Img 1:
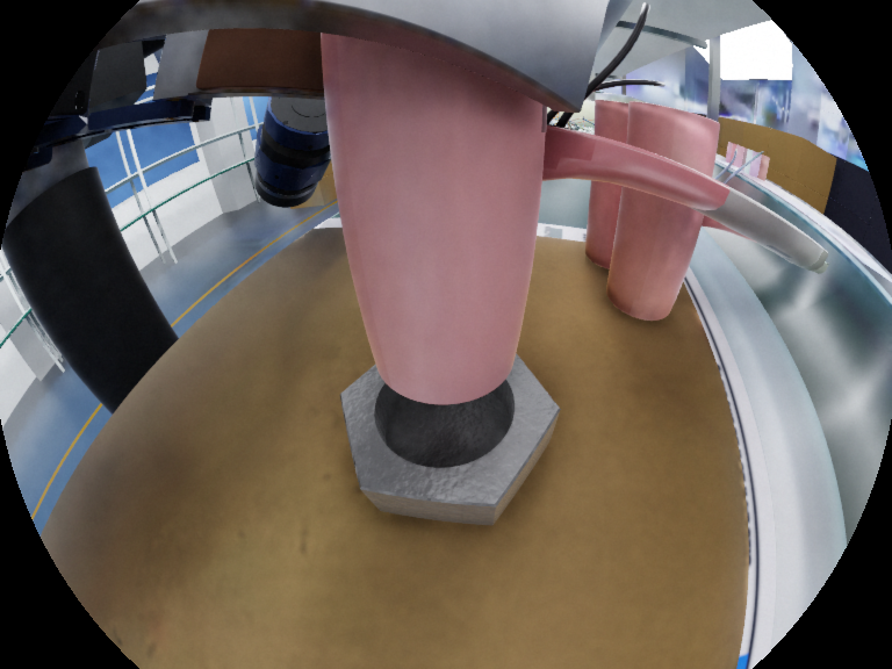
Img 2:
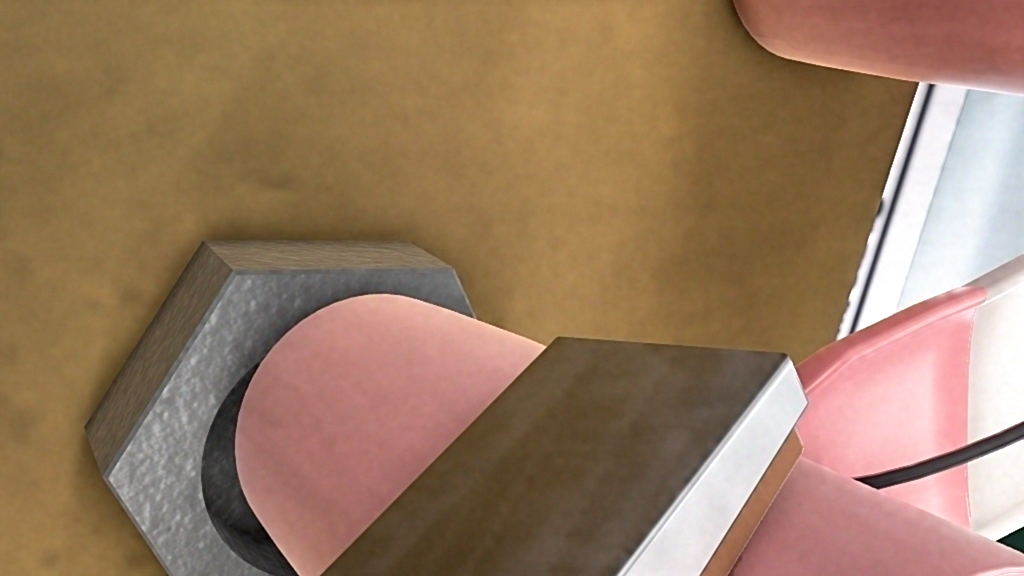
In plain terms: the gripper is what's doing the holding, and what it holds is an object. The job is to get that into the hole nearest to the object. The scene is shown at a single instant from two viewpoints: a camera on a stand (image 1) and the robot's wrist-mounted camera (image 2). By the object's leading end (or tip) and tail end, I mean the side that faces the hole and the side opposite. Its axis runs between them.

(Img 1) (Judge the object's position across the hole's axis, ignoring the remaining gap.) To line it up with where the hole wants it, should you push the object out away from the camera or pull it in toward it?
Pull in

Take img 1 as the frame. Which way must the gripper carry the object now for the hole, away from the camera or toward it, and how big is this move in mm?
Toward the camera, 8 mm.

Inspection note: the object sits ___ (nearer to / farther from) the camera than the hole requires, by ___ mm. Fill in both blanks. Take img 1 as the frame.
Farther from, 8 mm

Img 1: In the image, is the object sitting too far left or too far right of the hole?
Right

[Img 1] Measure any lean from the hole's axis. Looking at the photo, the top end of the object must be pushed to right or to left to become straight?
left

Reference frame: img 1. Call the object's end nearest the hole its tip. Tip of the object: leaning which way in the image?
Left

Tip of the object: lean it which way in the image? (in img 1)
Right

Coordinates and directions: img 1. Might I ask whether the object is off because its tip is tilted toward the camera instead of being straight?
Yes

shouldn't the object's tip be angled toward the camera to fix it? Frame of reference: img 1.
no
